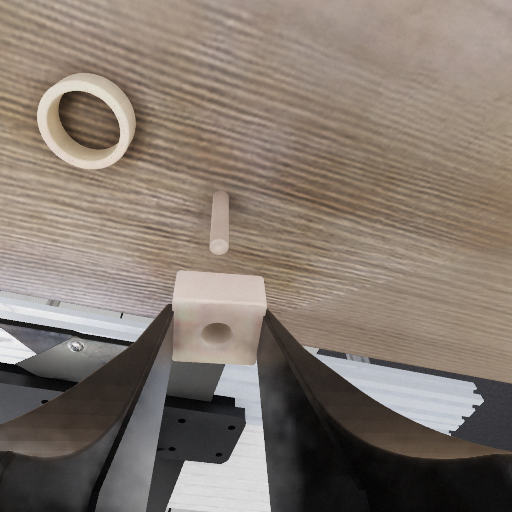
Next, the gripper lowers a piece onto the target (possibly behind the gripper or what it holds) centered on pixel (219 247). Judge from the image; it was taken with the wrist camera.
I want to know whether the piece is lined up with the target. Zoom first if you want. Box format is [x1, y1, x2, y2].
[140, 160, 340, 360]
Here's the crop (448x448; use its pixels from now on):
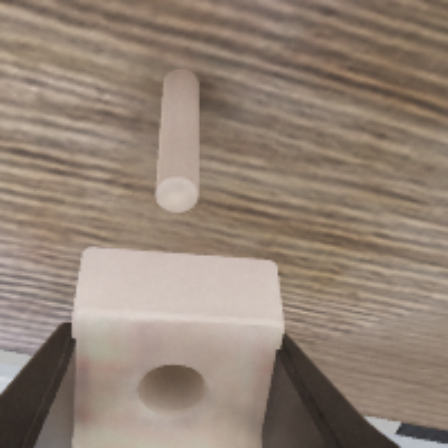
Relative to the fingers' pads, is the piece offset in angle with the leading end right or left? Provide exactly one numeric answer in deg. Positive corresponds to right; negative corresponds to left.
1
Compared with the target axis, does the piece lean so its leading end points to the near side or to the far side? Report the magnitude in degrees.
1 deg to the far side
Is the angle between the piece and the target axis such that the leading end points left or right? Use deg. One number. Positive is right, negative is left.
0
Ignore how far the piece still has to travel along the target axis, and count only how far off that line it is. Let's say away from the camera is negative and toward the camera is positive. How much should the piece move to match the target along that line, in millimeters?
-3.8 mm
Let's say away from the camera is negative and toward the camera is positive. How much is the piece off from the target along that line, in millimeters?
+3.8 mm
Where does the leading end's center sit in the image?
(174, 323)
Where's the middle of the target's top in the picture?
(177, 195)
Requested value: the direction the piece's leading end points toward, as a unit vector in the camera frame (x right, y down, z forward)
[-0.06, -0.56, 0.83]
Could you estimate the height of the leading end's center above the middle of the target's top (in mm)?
43.2
